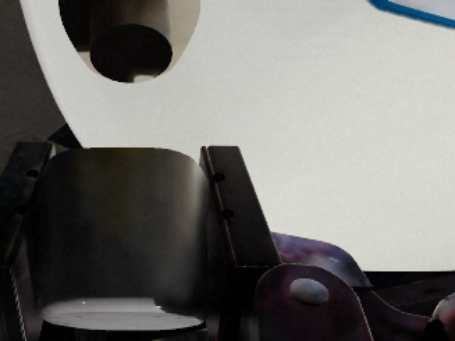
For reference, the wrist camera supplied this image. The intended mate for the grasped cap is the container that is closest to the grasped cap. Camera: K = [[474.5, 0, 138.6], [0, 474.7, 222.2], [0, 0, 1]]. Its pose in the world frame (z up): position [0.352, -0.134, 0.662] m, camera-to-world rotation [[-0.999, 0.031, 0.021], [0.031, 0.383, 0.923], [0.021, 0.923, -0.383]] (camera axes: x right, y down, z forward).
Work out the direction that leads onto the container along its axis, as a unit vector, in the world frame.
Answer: [0.00, 0.00, -1.00]

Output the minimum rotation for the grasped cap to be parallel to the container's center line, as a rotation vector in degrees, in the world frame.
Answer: [7, -1, 0]

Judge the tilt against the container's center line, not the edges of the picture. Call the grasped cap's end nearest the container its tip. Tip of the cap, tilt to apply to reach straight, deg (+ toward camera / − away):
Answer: -7°

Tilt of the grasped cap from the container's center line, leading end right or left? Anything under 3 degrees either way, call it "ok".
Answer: ok

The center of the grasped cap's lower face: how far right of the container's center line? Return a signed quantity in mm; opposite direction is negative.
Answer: -2

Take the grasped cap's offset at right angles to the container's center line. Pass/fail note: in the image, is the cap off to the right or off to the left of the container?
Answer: Off to the left
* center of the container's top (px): (131, 56)
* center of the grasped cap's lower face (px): (126, 198)
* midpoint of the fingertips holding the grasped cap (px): (126, 189)
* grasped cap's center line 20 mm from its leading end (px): (125, 304)
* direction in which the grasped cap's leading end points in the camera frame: [0.00, -0.96, 0.28]
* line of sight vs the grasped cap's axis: 71 degrees
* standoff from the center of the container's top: 34 mm
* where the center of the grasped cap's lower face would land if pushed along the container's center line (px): (124, 56)
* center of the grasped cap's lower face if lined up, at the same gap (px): (134, 198)
